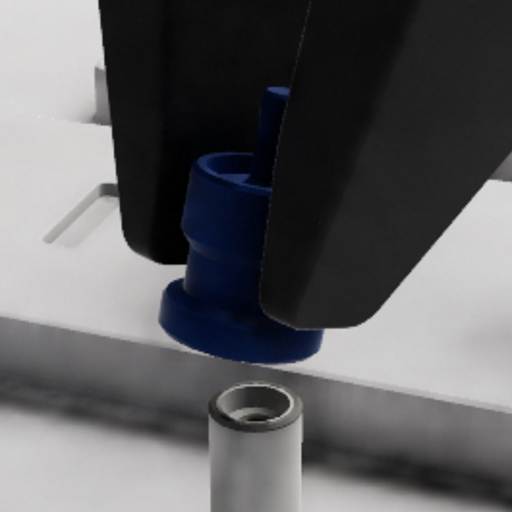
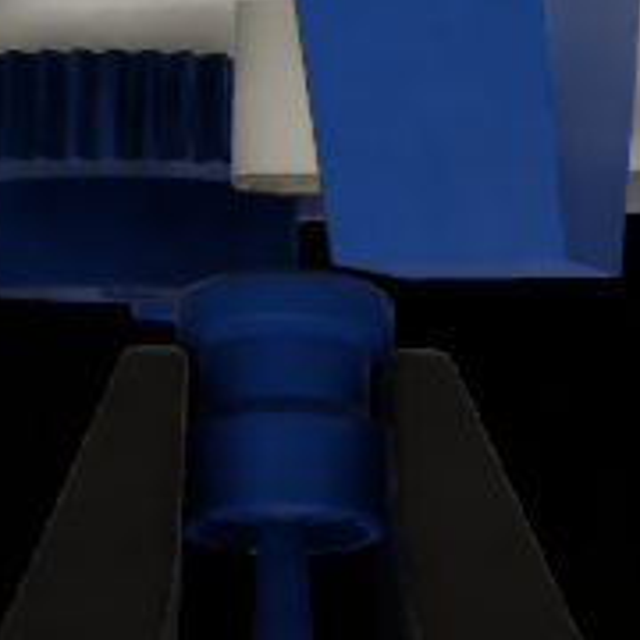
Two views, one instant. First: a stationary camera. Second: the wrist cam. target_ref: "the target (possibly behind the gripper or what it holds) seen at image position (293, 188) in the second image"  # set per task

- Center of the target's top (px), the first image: [255, 402]
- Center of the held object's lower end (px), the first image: [238, 336]
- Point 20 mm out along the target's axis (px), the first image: [253, 203]
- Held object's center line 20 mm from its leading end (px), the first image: [280, 117]
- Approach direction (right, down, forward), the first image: [0.10, 0.86, 0.50]
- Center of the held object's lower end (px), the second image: [284, 301]
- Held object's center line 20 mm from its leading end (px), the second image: [281, 615]
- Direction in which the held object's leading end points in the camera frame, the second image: [0.01, -0.87, 0.48]
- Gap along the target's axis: 7 mm
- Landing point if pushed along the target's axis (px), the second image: [286, 190]
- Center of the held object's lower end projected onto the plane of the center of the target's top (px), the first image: [239, 407]

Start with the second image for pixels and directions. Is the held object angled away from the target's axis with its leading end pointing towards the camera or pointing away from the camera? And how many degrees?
Away, 15 degrees

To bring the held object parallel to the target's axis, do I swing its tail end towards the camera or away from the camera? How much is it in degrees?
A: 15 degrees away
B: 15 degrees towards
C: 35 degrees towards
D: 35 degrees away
A

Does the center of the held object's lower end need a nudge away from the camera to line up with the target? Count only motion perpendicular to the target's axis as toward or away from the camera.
No

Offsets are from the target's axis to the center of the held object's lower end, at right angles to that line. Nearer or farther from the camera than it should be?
farther

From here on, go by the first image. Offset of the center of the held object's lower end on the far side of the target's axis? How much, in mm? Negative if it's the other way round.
-1
